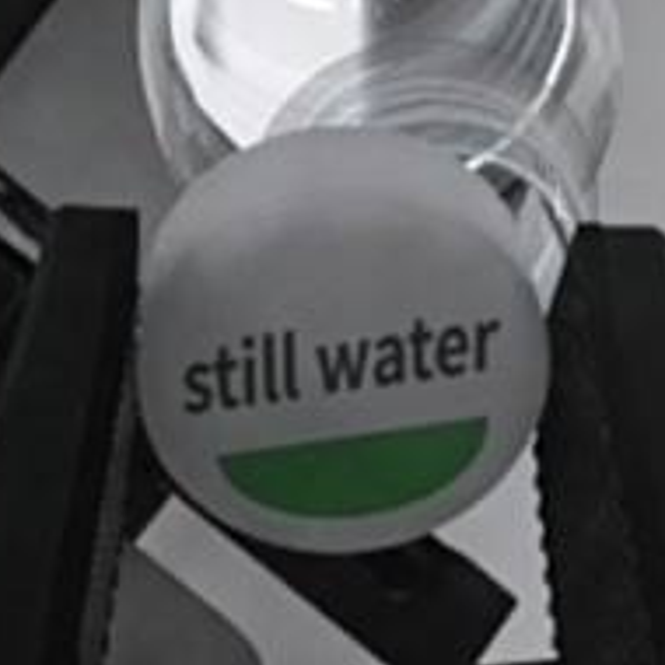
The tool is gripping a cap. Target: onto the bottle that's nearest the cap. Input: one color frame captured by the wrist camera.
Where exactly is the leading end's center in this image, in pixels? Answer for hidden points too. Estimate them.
[338, 302]
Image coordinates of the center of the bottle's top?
[442, 285]
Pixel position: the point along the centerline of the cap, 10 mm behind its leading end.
[344, 369]
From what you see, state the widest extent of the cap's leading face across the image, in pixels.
391 px
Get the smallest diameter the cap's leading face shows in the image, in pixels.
343 px
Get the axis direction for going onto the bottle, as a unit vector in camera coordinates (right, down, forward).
[-0.08, -0.22, 0.97]
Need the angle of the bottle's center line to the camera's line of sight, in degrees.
24°
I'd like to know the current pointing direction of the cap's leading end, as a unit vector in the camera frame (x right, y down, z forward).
[-0.08, -0.32, 0.94]
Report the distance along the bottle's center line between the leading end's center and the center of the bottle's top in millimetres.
2 mm
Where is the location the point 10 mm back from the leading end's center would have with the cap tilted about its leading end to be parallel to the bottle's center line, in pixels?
[344, 357]
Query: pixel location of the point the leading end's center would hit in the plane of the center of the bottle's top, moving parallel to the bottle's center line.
[337, 292]
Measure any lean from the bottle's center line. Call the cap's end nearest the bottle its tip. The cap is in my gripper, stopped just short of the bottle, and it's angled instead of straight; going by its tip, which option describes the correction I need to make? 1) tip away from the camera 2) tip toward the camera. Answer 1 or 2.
1
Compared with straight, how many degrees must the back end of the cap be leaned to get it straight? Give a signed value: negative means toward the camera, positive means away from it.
-6°
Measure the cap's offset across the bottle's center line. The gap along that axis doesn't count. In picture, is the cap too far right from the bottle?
No
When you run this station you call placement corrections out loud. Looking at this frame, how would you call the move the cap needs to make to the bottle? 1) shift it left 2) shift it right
2
